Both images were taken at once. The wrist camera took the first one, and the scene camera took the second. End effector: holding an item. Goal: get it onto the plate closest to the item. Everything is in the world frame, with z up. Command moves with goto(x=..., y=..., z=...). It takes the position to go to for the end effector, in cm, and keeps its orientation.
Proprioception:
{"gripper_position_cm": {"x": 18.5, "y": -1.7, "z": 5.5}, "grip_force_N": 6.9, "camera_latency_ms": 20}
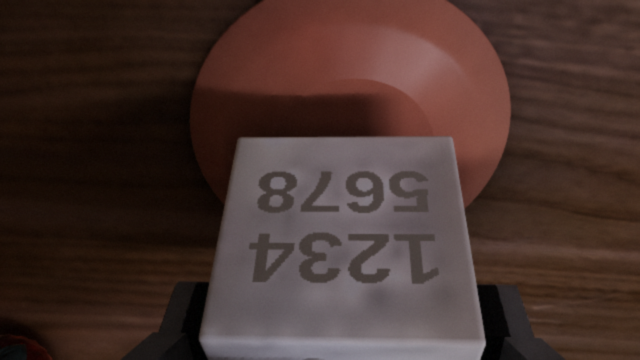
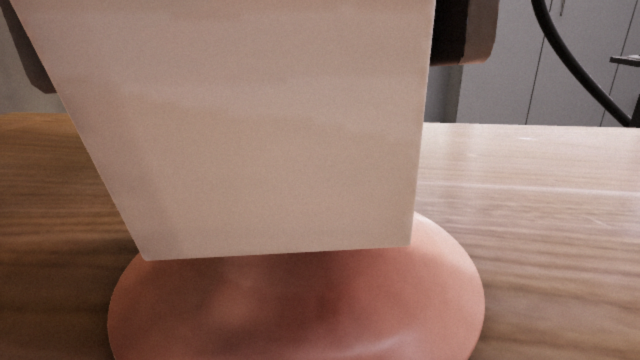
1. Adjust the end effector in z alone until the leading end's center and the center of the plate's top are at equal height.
goto(x=18.5, y=-1.7, z=3.7)
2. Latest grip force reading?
6.9 N
